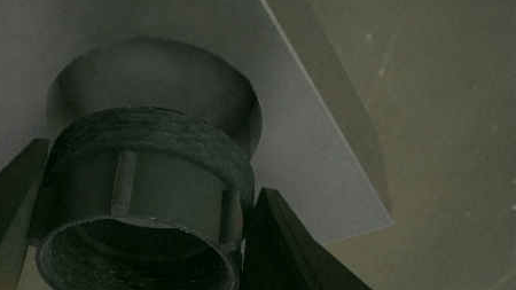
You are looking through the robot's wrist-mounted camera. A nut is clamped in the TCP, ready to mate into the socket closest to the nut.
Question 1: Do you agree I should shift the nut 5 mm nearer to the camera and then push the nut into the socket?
No. Swing the nut's rear end 3° nearer to the camera, pivoting on its leading end. Then make that move, and push it straight in.

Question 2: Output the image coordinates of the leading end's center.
[150, 176]

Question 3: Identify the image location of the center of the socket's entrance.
[153, 126]

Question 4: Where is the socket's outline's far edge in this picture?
[145, 197]

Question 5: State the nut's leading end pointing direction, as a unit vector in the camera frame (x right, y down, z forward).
[0.12, -0.80, 0.59]

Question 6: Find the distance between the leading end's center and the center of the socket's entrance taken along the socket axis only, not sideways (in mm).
14 mm

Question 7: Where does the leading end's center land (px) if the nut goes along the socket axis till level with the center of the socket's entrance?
[154, 140]

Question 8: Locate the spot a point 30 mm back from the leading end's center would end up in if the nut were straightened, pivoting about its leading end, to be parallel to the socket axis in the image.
[141, 265]
